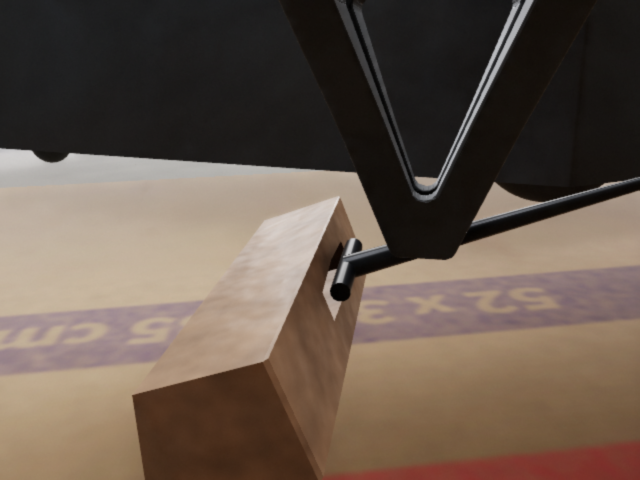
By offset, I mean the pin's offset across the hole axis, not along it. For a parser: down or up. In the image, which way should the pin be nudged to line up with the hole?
down
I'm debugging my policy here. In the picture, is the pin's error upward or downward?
Upward
